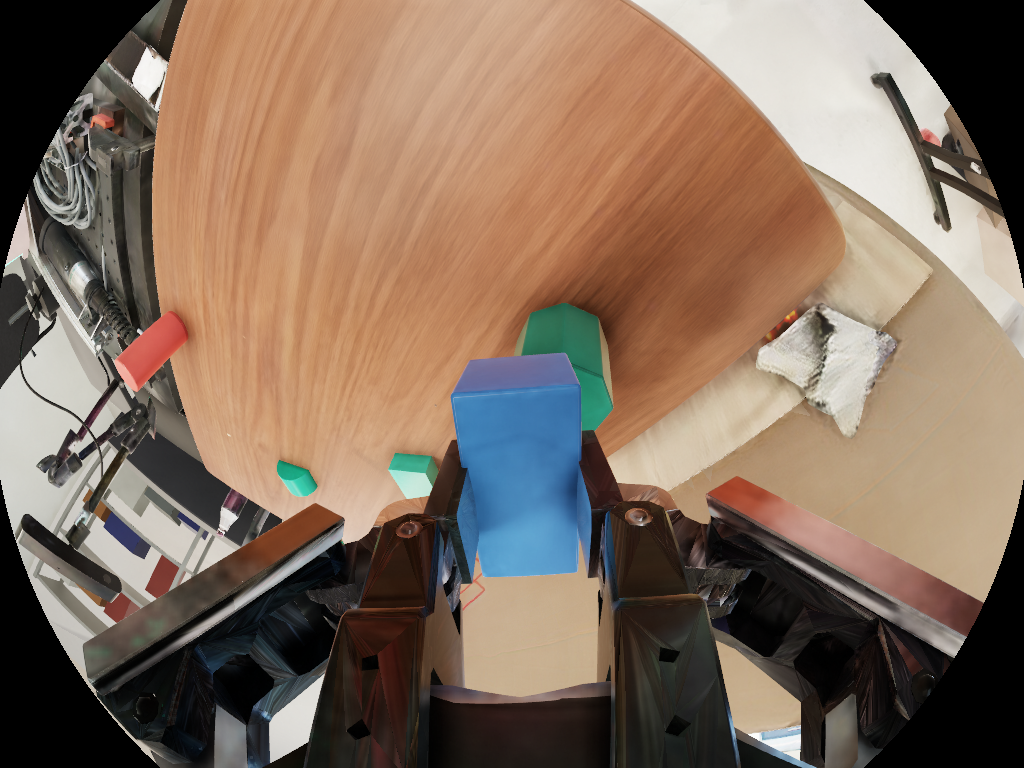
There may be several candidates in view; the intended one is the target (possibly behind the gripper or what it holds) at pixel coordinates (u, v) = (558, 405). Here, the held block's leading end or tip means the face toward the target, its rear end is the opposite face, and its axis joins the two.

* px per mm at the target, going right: 2.8
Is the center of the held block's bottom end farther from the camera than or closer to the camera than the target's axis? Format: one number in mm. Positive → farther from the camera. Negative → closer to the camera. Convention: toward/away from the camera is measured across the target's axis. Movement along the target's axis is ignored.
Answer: 1
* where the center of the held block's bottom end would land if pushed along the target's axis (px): (531, 403)
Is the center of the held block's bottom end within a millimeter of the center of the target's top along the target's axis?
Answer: no
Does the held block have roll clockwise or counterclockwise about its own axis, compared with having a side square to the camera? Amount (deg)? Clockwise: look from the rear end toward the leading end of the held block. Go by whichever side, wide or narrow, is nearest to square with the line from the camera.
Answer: 3.4° counterclockwise
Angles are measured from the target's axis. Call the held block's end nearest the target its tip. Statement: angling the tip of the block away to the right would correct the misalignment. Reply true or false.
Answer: true
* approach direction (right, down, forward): [0.15, -0.65, 0.74]
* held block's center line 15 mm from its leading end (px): (524, 470)
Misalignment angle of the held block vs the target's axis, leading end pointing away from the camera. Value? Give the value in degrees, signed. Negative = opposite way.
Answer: 23.0
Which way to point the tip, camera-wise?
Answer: Toward the camera.
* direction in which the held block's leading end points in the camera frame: [0.03, -0.32, 0.95]
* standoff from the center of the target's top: 19 mm
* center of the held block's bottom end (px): (524, 445)
